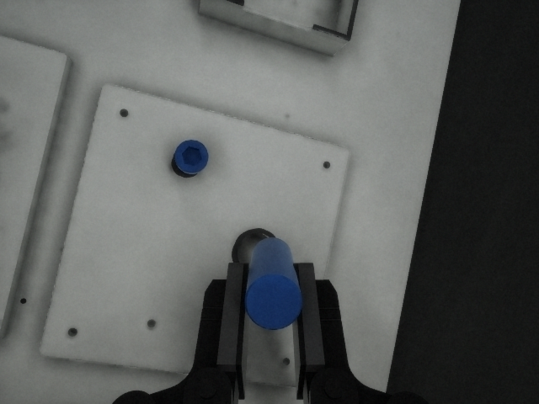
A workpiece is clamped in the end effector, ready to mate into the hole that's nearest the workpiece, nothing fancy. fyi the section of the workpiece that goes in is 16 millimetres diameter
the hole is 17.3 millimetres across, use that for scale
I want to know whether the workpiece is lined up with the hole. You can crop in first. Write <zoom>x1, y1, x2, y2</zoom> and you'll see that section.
<zoom>170, 170, 330, 330</zoom>
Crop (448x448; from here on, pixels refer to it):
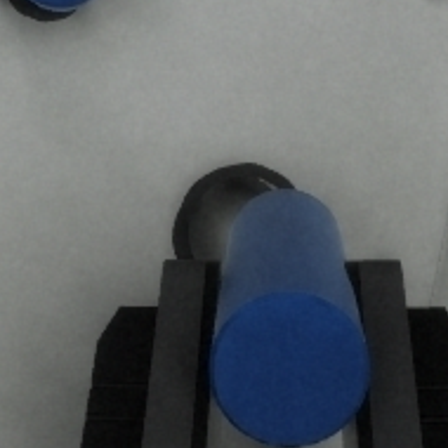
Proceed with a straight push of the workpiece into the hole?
No. Swing the workpiece's tail end 14° right and 8° up in the image, pivoting on its leading end. Shift the workpiece 2.0 mm left. Then guide it straight in.
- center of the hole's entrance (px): [243, 232]
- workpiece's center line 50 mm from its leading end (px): [286, 370]
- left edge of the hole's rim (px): [187, 233]
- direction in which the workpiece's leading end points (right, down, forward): [0.00, -0.12, 0.99]
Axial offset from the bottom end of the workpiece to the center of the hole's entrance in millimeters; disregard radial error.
Can't tell exactly from nearly end-on: roughly 16 to 35 mm. A look from the side would help.
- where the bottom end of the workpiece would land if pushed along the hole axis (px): [256, 229]
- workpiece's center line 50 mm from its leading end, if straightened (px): [404, 301]
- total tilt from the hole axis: 16°
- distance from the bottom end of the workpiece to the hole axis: 2.0 mm
